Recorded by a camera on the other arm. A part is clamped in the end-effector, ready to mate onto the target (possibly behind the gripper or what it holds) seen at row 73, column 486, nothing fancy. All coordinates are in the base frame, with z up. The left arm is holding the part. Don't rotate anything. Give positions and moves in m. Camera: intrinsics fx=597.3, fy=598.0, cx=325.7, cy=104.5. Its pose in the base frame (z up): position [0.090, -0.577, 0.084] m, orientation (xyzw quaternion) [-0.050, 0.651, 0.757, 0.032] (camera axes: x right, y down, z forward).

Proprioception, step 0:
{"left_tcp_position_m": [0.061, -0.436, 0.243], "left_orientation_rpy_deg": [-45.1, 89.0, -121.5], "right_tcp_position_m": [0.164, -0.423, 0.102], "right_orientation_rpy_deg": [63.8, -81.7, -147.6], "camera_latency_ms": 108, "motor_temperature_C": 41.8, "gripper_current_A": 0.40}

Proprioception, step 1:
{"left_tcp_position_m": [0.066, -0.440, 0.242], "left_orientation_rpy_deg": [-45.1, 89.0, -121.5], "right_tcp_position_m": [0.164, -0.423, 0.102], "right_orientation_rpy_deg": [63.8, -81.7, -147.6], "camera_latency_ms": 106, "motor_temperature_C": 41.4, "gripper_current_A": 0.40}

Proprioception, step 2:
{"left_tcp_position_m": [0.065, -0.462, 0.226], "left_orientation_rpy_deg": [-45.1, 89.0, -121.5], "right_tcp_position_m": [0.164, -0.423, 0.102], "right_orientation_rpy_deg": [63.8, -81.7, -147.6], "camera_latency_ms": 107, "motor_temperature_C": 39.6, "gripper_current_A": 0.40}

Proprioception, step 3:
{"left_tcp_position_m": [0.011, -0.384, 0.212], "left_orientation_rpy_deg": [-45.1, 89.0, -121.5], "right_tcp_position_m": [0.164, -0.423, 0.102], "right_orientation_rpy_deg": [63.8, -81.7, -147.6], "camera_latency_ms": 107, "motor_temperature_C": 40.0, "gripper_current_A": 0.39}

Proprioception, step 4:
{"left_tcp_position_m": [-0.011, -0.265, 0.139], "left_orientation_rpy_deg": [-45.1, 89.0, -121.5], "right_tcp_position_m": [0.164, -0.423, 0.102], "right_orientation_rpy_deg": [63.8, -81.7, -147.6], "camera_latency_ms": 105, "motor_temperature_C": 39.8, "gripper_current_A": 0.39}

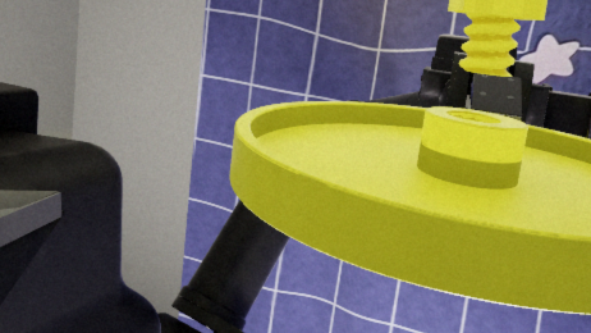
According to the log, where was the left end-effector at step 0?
[0.061, -0.436, 0.243]

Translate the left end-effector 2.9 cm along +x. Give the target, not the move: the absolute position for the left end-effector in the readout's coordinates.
[0.018, -0.265, 0.139]
